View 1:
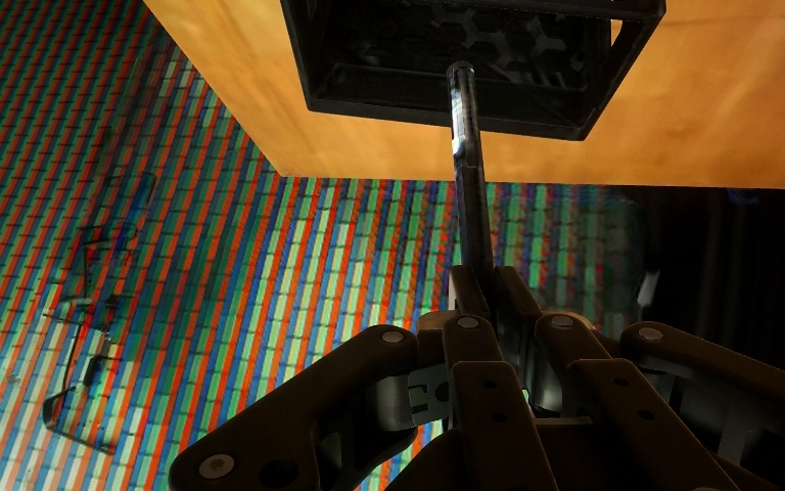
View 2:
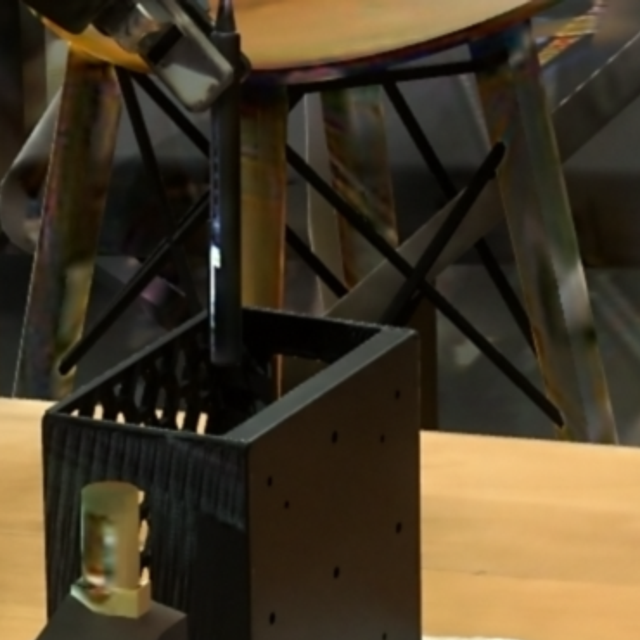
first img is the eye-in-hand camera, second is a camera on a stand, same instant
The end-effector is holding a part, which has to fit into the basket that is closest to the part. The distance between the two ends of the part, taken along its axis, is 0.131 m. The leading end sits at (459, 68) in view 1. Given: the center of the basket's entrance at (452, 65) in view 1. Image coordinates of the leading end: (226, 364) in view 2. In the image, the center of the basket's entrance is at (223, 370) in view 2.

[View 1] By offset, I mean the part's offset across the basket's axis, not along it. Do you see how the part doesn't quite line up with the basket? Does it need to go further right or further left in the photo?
It needs to go further left.
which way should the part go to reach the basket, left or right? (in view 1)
left
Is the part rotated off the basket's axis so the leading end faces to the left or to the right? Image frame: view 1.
Left
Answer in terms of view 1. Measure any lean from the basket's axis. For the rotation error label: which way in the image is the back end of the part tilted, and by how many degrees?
Right, 9°
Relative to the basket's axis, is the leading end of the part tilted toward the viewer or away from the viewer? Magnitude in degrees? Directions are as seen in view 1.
3° away
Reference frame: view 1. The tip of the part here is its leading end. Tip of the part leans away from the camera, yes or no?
Yes
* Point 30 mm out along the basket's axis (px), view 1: (445, 129)
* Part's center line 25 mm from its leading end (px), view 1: (464, 119)
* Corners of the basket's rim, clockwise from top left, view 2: (55, 412), (224, 306), (385, 329), (221, 438)
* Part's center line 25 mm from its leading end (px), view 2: (226, 292)
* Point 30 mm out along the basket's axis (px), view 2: (221, 287)
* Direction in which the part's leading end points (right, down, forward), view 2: [0.00, 0.98, 0.20]
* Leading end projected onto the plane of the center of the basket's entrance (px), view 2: (226, 367)
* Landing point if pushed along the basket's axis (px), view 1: (460, 66)
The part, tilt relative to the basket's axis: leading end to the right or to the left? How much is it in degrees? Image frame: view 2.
1° left
